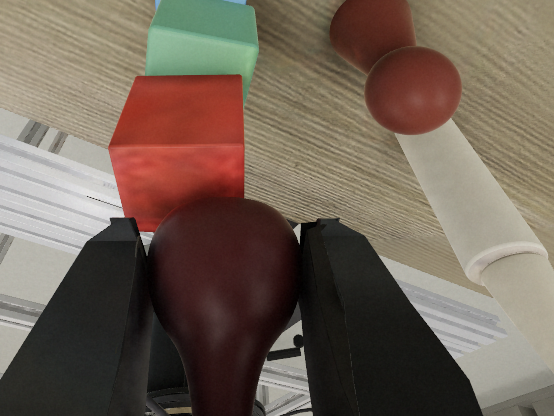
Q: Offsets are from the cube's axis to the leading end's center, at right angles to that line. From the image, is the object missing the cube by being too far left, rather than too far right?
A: No

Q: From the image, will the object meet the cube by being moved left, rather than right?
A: Yes

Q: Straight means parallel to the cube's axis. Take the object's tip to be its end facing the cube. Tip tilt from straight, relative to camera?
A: 12° toward the camera.

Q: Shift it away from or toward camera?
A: Toward
